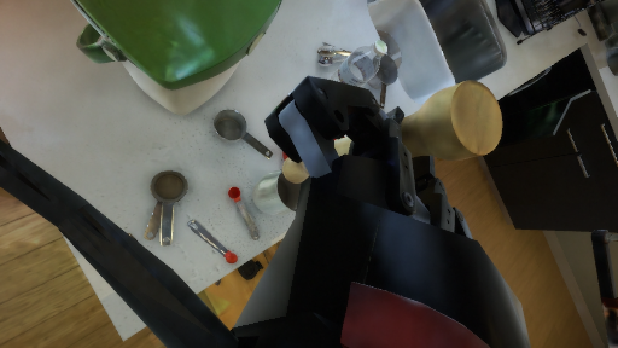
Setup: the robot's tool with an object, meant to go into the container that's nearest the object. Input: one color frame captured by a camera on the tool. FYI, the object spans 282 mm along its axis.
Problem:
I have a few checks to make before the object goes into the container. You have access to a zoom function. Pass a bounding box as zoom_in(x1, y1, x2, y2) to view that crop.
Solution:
zoom_in(220, 100, 370, 250)
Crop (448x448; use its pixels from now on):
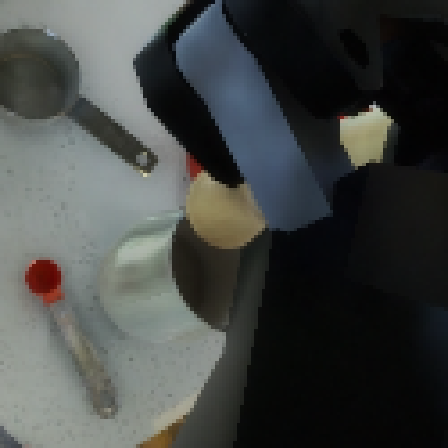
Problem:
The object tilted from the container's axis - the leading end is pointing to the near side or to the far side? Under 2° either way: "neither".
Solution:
far side
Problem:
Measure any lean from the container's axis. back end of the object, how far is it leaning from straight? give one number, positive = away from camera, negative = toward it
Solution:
-5°
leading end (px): x=225, y=206
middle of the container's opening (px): x=243, y=258
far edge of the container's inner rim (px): x=304, y=235
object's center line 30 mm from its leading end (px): x=246, y=200
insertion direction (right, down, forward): [-0.43, 0.15, 0.89]
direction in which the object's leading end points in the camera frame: [-0.37, 0.08, 0.93]
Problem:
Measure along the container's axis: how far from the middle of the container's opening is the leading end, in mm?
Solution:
Hard to tell at this size: roughly 0 to 24 mm. A closer look would help.
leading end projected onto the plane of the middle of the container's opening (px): x=220, y=208
